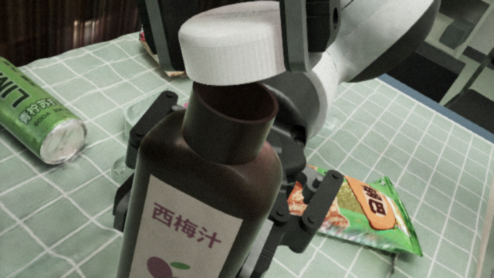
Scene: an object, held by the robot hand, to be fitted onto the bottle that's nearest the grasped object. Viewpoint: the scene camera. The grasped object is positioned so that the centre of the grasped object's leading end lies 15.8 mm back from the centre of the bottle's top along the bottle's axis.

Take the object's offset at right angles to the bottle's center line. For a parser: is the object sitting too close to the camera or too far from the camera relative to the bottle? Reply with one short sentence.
It is too close to the camera.
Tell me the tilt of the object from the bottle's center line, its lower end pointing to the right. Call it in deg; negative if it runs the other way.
27
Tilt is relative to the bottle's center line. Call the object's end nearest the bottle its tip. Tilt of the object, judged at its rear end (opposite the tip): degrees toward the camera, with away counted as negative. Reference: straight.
-5°
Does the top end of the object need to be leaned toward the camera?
Yes
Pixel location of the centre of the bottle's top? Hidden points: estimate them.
(236, 94)
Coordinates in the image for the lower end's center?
(243, 61)
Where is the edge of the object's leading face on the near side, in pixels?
(232, 85)
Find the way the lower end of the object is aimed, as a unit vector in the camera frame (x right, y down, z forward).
[0.16, 0.85, 0.50]
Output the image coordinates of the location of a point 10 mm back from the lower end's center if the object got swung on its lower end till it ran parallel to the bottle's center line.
(252, 36)
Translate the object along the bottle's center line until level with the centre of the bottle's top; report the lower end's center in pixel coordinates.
(232, 96)
